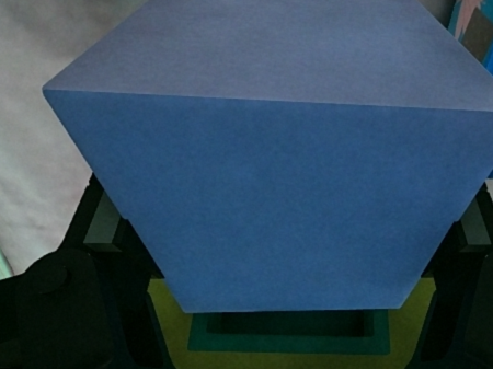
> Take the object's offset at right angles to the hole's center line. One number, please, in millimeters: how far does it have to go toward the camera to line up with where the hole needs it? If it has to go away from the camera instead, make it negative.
+3.8 mm
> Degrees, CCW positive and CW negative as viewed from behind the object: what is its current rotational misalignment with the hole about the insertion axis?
3°
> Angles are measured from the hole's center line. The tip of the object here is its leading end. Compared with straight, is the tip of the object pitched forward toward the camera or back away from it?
The tip is pitched forward toward the camera.
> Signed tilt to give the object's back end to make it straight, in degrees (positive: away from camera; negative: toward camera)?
-18°
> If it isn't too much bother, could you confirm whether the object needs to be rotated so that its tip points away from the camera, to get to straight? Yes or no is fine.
Yes
